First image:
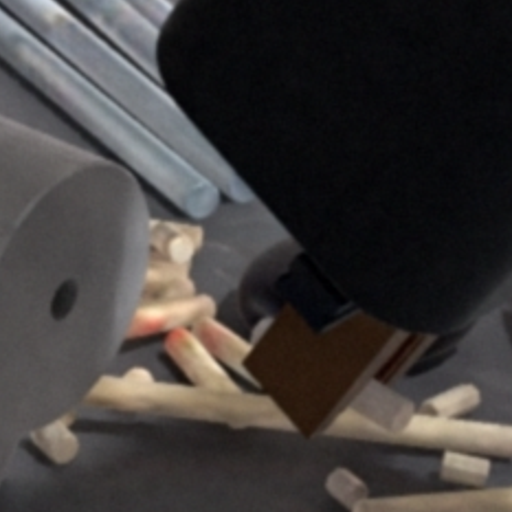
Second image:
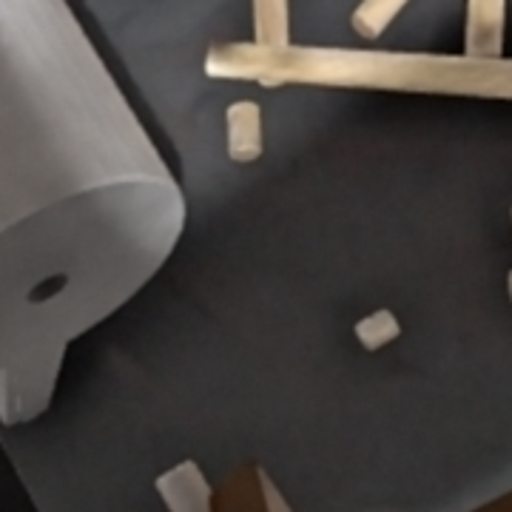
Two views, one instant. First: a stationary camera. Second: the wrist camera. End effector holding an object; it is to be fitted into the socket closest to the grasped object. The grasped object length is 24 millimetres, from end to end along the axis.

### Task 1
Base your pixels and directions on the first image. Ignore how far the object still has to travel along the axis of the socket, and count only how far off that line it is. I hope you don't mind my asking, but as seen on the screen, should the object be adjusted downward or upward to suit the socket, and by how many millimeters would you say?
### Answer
Downward, 6 mm
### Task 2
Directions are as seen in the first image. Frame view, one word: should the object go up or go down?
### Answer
down
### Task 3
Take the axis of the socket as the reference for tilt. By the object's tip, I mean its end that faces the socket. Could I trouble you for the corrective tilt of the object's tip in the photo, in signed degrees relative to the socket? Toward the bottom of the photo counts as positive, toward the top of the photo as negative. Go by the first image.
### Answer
+7°
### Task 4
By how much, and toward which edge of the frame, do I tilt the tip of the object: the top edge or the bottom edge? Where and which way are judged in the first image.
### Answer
7° toward the bottom edge
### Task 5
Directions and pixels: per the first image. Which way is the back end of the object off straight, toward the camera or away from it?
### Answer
Away from the camera, by 3°.
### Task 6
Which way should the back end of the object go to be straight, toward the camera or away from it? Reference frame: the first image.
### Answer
Toward the camera, by 3°.
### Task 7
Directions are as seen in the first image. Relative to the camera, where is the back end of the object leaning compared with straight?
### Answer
Away from the camera
